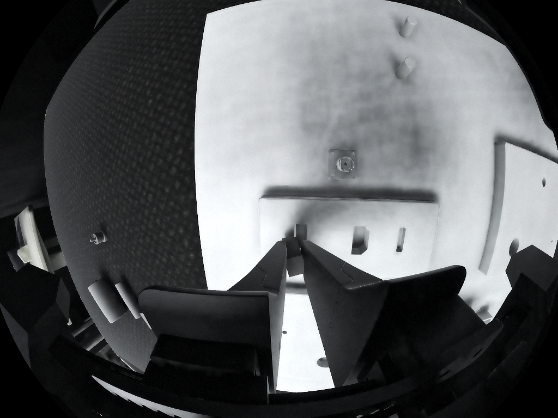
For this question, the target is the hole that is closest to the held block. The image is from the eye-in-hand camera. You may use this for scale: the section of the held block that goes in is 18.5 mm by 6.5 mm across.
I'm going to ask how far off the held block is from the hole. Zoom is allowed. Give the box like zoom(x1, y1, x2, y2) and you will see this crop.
zoom(220, 200, 320, 300)
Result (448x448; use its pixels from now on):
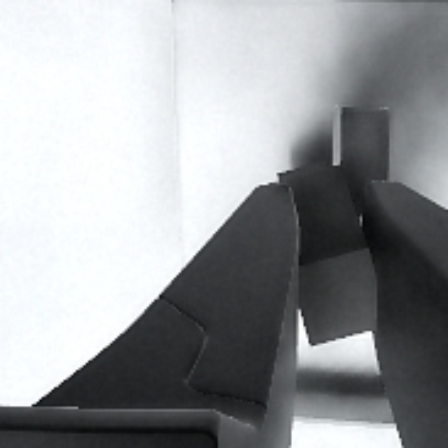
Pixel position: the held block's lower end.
(316, 230)
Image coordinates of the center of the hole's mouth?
(359, 176)
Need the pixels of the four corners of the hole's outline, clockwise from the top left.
(332, 106), (389, 108), (385, 244), (331, 241)
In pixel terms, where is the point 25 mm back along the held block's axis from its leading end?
(338, 295)
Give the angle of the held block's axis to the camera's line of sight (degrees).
17.9°
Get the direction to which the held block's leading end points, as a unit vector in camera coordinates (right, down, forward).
[-0.04, -0.09, 1.00]
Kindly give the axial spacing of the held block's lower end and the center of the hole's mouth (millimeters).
2.5 mm
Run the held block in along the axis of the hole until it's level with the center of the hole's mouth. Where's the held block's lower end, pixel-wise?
(319, 223)
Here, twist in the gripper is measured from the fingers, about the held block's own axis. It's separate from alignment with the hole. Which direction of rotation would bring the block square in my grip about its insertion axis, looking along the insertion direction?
Clockwise
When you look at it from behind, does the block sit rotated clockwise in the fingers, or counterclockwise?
counterclockwise
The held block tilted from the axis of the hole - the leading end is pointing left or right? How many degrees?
Left, 11.0°
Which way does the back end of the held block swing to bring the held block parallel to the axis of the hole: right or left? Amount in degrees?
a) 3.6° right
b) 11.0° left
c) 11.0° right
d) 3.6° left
b
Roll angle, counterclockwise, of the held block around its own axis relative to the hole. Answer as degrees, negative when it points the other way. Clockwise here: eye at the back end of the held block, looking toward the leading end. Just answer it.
14.5
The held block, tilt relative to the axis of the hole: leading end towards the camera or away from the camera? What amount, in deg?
Away, 9.1°
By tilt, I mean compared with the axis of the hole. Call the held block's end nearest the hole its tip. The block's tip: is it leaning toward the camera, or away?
away
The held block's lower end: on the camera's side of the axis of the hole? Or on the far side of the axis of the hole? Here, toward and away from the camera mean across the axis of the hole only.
Far side
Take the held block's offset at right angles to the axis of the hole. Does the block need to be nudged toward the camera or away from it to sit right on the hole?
Toward it
